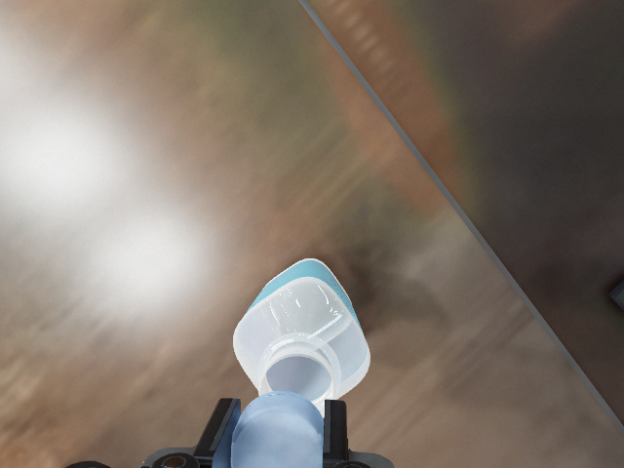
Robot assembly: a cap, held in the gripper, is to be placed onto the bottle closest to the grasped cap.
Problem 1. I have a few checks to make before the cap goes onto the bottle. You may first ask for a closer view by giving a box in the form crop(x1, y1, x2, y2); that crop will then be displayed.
crop(210, 278, 400, 468)
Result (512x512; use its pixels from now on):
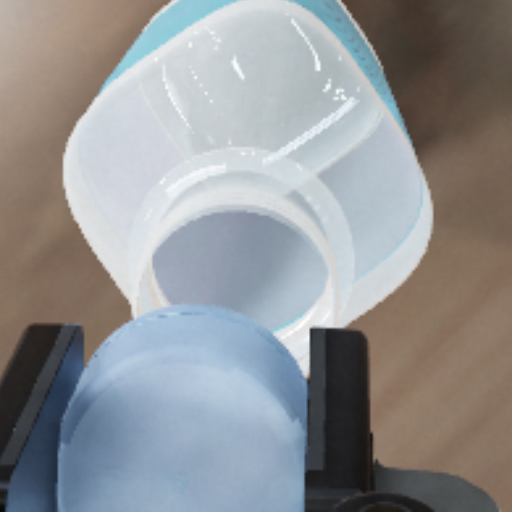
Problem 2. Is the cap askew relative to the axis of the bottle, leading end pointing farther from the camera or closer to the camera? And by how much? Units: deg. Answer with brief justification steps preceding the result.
If it were straight, the cap would be seen about 26° from end-on
It's seen about 23° from end-on
Its back end leans 26 - 23 = 3° closer to the camera, so its leading end points farther from the camera
Final answer: farther, 3°
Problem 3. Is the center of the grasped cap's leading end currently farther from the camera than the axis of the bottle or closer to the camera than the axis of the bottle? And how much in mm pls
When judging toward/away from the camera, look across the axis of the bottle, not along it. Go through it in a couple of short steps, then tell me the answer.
Leading end at (193, 425), bottle at (235, 305)
Gap along the axis ≈ 4.1 mm
Pushed straight on, it lands at (196, 410)
Its miss has a component of 109.6 px farther from the camera
Scale that way ≈ 7.61 px/mm
Offset = 109.6 / 7.61 = 14.4 mm
Final answer: farther, 14.4 mm
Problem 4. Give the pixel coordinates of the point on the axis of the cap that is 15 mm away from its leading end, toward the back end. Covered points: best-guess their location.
(181, 479)
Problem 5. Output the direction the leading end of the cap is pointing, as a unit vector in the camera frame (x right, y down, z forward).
[0.03, 0.02, 1.00]
